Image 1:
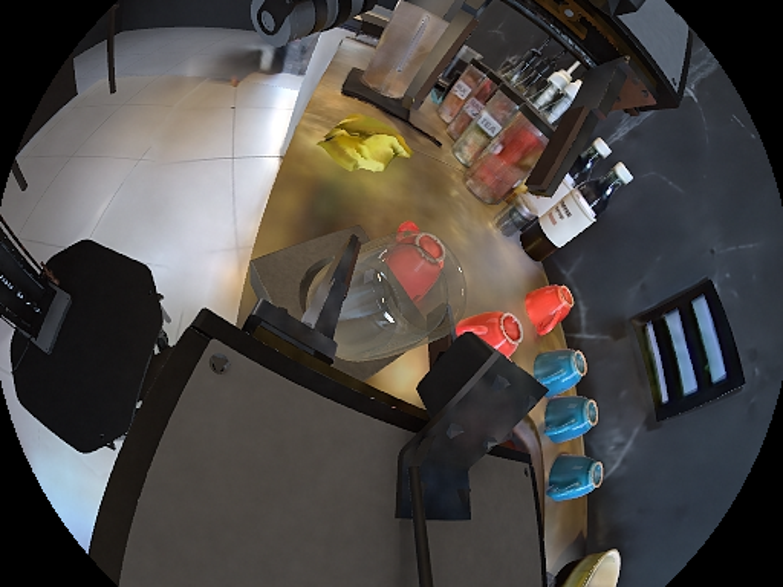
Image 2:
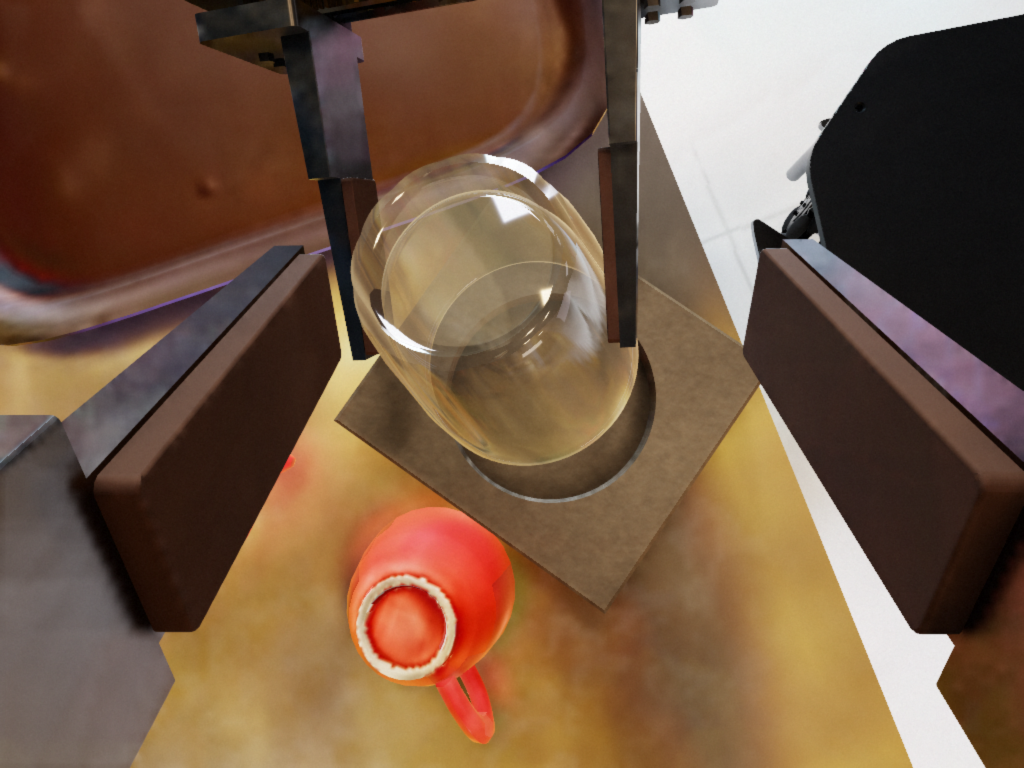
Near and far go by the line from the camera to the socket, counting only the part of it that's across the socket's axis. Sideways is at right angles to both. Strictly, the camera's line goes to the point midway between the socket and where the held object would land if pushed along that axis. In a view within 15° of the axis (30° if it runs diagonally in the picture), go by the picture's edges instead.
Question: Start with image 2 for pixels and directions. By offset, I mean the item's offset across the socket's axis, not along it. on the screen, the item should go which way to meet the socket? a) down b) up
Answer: a

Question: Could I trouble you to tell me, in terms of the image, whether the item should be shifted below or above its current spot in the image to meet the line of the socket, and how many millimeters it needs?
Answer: Below, 12 mm

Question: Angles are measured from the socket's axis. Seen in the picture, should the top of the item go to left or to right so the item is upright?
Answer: right

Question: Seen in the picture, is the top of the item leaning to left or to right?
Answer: left

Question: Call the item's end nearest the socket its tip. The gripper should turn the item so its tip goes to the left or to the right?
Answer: So the tip goes to the left.

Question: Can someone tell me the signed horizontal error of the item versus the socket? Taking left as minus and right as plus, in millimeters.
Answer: -8 mm

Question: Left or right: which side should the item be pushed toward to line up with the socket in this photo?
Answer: right

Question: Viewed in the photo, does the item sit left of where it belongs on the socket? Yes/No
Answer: Yes

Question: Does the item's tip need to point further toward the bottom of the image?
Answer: No
